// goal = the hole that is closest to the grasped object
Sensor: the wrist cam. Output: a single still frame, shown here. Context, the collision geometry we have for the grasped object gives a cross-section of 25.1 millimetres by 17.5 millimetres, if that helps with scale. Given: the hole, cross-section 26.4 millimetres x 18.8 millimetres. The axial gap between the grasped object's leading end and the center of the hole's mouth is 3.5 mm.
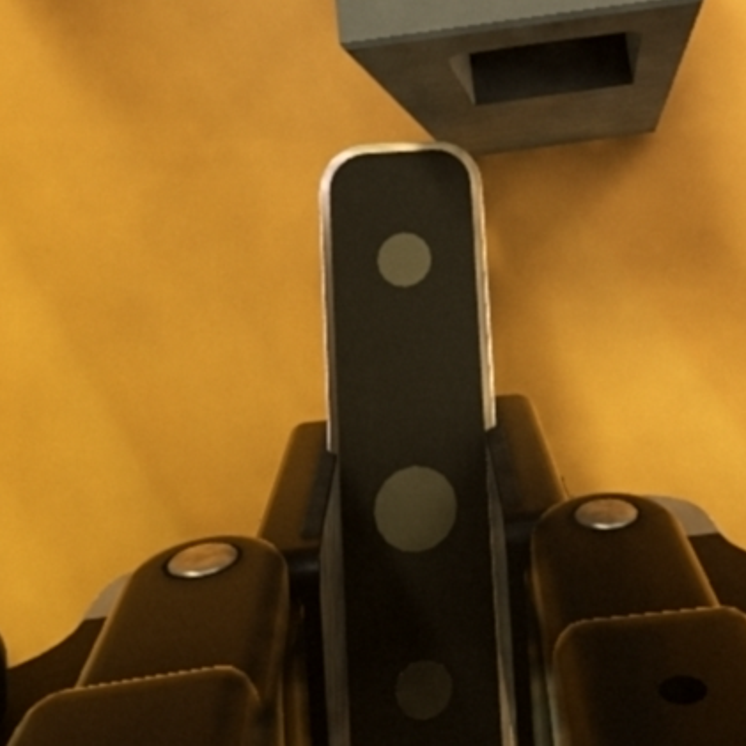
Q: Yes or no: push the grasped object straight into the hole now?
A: No. Tilt the grasped object's tail end 3 degrees right and 5 degrees closer to the camera, pivoting on its leading end. Turn it 9 degrees counterclockwise, as seen from its tail end. Move the grasped object 17.5 mm right and 17.0 mm closer to the camera. Then push it straight in.
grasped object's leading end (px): (401, 148)
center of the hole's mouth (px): (549, 71)
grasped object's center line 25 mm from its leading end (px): (411, 363)
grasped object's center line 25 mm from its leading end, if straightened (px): (423, 363)
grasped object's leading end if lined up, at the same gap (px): (554, 104)
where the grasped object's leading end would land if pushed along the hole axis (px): (398, 119)
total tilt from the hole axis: 6 degrees
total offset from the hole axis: 24.4 mm
